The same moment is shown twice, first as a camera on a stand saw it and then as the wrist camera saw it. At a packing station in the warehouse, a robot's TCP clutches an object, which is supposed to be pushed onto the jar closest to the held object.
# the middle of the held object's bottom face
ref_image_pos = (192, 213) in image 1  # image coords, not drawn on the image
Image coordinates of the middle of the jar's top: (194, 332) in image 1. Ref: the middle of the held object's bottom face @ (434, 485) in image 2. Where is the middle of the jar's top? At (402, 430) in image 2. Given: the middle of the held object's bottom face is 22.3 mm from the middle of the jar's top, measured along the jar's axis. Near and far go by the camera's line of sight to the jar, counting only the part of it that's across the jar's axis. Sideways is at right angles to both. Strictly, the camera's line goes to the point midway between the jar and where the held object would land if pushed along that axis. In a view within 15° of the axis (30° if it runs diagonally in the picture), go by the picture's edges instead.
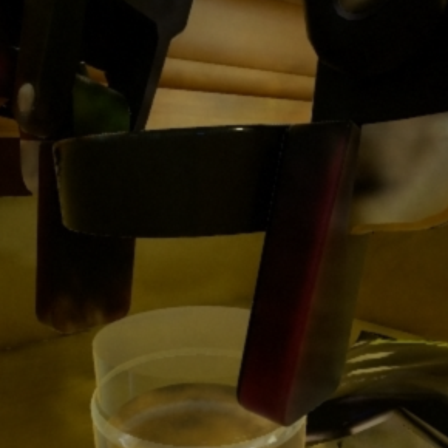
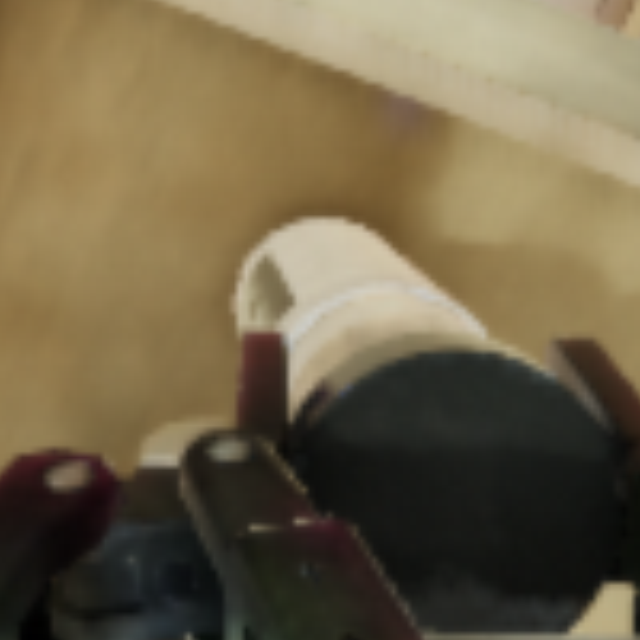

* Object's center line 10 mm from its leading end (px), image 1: (191, 152)
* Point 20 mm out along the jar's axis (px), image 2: (432, 480)
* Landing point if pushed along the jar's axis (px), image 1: (195, 332)

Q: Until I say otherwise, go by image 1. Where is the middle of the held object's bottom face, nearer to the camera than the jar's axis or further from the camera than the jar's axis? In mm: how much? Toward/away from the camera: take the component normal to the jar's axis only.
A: 0 mm
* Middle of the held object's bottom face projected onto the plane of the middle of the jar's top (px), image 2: (400, 429)
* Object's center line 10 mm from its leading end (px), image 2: (450, 511)
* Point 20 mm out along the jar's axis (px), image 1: (192, 227)

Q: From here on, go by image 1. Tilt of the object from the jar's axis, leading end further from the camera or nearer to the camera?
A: Further

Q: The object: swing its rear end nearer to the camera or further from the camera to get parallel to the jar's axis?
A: Further
